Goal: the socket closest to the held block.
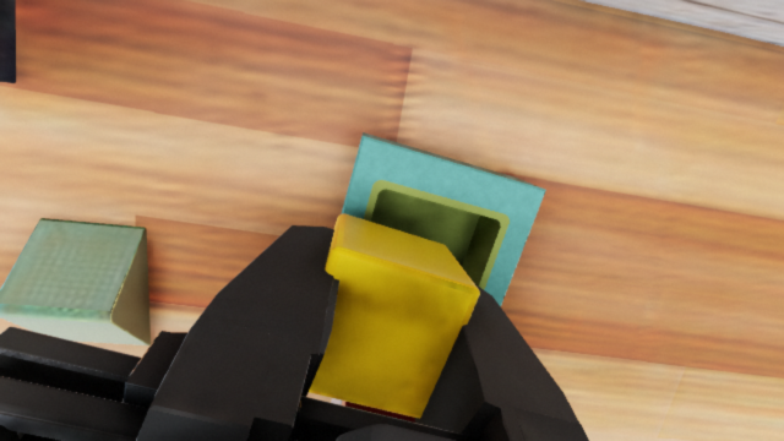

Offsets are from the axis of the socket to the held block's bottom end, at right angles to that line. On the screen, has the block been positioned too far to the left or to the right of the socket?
It has been positioned too far to the left.

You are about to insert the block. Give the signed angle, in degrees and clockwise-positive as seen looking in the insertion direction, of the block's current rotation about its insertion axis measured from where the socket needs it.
+3°

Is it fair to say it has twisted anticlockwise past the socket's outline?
No
